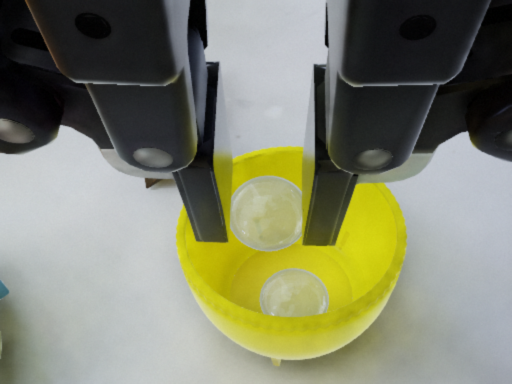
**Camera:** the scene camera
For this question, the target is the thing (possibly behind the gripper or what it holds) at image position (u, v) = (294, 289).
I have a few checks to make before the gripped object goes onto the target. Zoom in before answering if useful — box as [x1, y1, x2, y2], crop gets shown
[160, 140, 370, 350]
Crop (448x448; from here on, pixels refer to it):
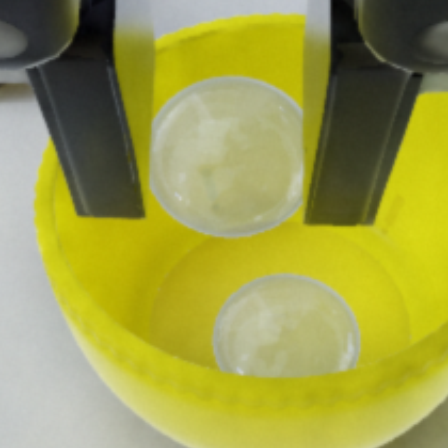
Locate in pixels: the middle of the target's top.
[285, 319]
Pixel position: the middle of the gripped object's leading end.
[232, 168]
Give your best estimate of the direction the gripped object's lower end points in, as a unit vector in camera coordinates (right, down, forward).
[0.03, 0.64, 0.77]
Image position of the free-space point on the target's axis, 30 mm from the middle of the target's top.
[285, 175]
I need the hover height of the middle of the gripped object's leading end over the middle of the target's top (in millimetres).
34 mm
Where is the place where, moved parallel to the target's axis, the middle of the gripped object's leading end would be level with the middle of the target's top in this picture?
[241, 332]
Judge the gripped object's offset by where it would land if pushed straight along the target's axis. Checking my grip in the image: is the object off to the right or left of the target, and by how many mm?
Left, 6 mm
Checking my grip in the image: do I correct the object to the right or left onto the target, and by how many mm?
Right, 6 mm
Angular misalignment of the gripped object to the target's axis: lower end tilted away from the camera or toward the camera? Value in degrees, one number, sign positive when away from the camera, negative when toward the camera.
3
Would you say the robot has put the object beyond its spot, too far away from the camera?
No
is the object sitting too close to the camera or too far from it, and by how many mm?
too close to the camera, 2 mm
